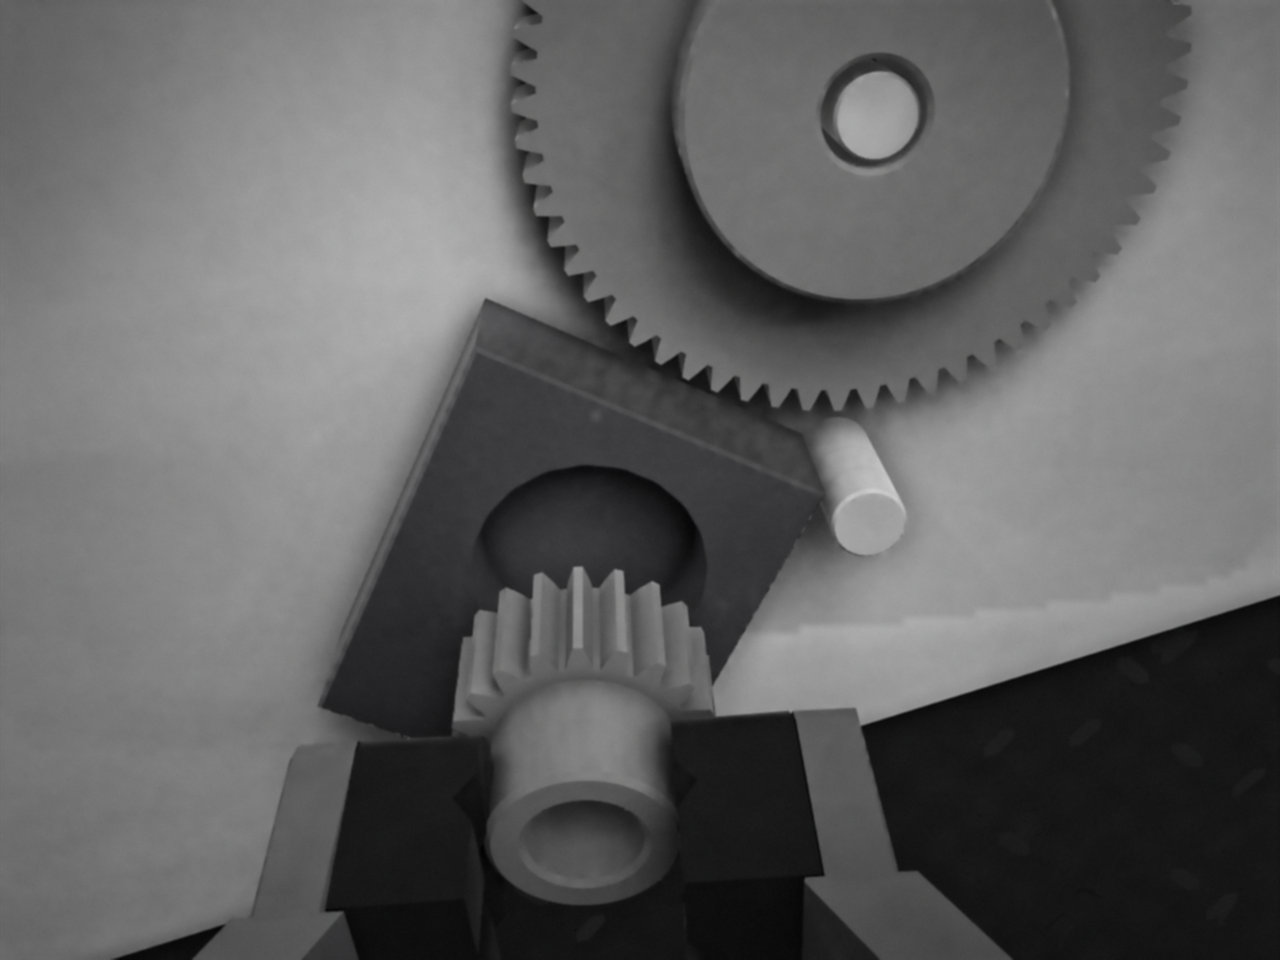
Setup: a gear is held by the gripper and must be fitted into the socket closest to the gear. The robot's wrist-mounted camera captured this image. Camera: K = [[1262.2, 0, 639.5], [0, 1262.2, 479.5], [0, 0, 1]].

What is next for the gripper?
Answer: Tilt the gear's rear end 9.4° toward the viewer, pivoting on its leading end. Then push it straight in.
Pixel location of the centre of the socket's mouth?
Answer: (589, 572)
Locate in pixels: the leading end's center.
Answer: (584, 663)
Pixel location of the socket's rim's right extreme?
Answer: (707, 570)
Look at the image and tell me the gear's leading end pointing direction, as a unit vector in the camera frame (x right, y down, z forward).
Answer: [-0.04, -0.57, 0.82]
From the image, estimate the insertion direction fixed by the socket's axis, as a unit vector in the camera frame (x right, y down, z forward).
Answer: [-0.04, -0.43, 0.90]
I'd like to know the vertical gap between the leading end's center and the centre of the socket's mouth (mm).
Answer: 16.7 mm
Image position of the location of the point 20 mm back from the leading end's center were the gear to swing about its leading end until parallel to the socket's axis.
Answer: (585, 809)
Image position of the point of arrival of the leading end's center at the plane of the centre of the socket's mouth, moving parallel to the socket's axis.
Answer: (583, 573)
